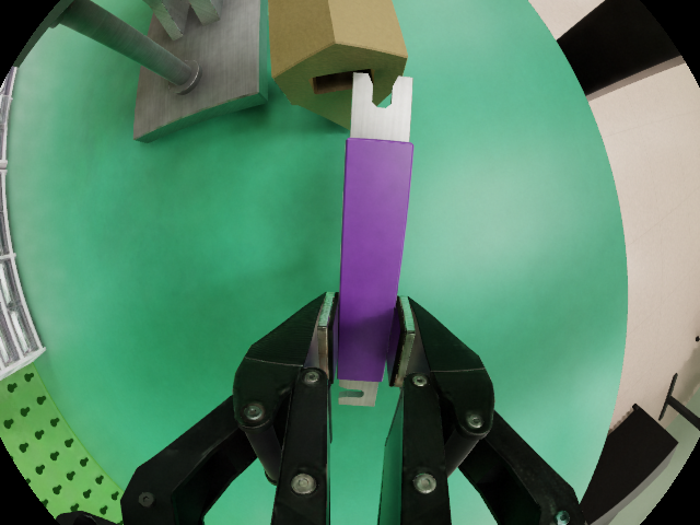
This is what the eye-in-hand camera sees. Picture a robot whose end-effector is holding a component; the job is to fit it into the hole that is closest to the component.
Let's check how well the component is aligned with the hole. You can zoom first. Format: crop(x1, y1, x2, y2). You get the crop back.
crop(250, 0, 600, 350)
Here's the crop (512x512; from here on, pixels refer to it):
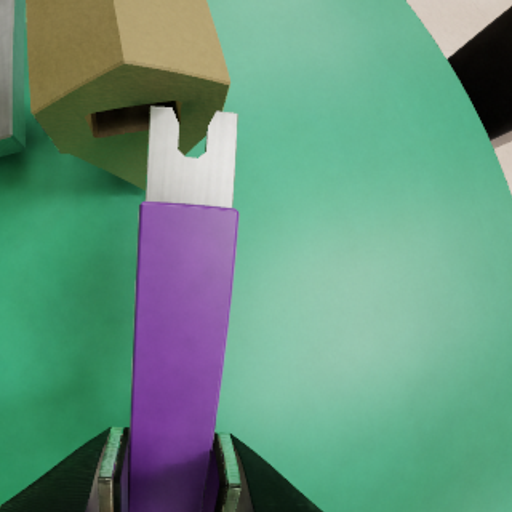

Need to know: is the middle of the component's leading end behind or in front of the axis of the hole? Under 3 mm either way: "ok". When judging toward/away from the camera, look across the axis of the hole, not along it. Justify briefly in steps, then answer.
Leading end at (193, 111), hole at (135, 119)
Gap along the axis ≈ 5.8 mm
Pushed straight in, it lands at (189, 89)
Its miss has a component of 22.0 px toward the viewer
Scale that way ≈ 2.05 px/mm
Offset = 22.0 / 2.05 = 10.7 mm
Answer: in front

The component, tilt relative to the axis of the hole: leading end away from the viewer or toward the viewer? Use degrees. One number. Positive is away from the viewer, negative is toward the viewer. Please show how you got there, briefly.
If it were straight, the component would be seen about 62° from end-on
It's seen about 73° from end-on
Its tail end leans 73 - 62 = 11° away from the viewer, so its leading end points toward the viewer
Answer: -11

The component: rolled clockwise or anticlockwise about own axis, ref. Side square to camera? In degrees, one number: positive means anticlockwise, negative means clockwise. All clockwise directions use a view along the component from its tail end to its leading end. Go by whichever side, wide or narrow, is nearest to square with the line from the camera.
-3

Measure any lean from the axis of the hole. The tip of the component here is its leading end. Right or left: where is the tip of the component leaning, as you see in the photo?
right
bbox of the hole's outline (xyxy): [83, 99, 181, 139]
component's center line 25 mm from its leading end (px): (187, 223)
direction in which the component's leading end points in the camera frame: [0.05, -0.92, -0.39]
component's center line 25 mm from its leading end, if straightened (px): (214, 220)
